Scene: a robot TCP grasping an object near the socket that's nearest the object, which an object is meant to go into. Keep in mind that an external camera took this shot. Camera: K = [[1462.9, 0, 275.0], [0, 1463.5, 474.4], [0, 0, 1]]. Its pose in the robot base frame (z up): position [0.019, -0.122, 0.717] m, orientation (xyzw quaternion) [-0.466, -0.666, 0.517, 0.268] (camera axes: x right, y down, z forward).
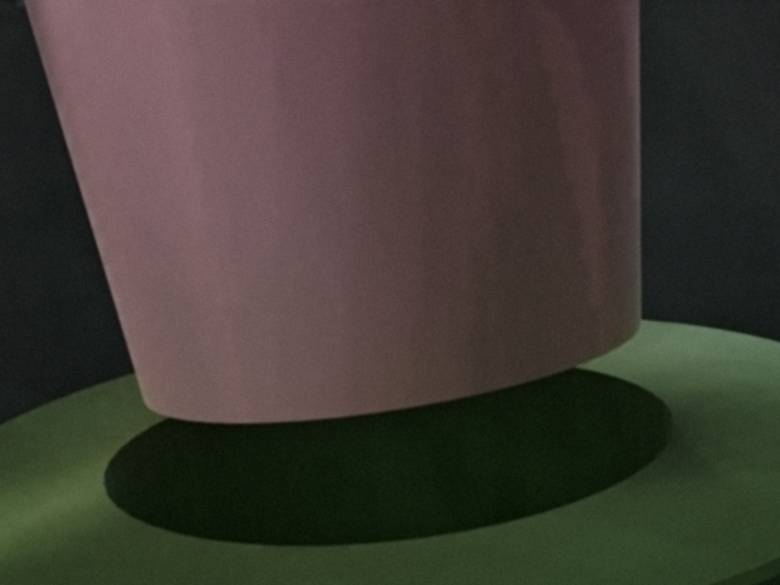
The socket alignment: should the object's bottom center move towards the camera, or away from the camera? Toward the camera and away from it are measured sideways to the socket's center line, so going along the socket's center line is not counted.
Towards

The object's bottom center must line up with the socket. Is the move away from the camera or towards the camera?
Towards

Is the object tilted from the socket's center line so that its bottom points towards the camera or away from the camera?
Towards

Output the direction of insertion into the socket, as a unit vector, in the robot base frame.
[0.00, 0.00, -1.00]

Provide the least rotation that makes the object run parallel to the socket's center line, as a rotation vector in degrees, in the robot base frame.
[-4, 2, 0]

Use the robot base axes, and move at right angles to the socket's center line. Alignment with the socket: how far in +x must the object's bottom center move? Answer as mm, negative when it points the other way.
2.1

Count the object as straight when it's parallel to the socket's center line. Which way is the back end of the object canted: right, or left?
It's canted left.

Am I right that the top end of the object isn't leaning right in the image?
Yes
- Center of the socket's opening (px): (382, 437)
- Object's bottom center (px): (387, 354)
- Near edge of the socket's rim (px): (392, 541)
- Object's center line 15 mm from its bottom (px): (362, 185)
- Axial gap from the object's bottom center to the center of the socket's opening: 7.1 mm
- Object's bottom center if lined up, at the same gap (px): (374, 361)
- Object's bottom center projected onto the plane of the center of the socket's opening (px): (395, 429)
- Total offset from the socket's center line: 2.1 mm
